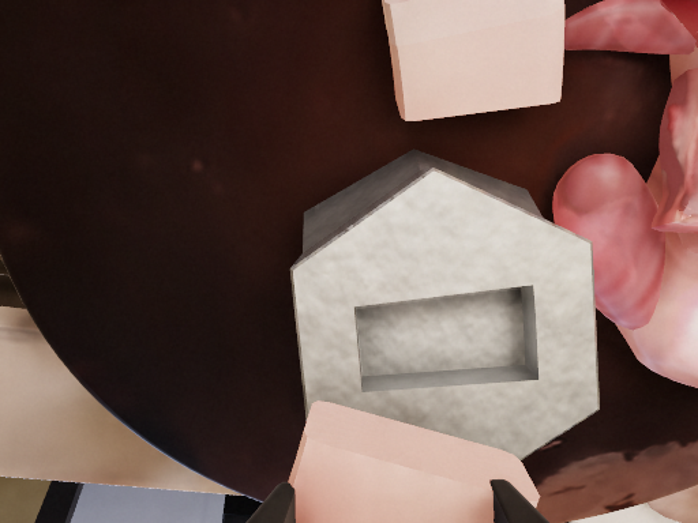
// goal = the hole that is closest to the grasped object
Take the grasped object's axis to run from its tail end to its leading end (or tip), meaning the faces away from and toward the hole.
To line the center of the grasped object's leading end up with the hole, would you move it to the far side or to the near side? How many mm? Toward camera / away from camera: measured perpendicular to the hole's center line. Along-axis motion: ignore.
Near side, 15 mm

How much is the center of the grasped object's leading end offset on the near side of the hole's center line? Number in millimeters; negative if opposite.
-15
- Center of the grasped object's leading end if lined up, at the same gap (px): [465, 375]

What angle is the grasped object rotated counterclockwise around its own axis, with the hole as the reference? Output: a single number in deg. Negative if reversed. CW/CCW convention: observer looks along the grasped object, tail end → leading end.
-22.4

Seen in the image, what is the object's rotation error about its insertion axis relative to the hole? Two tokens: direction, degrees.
clockwise 22.4
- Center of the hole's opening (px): [446, 340]
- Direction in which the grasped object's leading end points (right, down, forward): [0.05, -0.11, 0.99]

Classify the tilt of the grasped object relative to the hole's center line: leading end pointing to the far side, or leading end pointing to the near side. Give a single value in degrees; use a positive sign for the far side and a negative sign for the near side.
+1.4
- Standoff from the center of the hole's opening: 25 mm

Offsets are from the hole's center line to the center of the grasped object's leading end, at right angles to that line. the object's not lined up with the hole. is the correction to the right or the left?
to the right

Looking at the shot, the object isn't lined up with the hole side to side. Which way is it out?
Left
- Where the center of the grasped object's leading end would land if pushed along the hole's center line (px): [392, 422]
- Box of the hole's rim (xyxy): [353, 284, 539, 394]
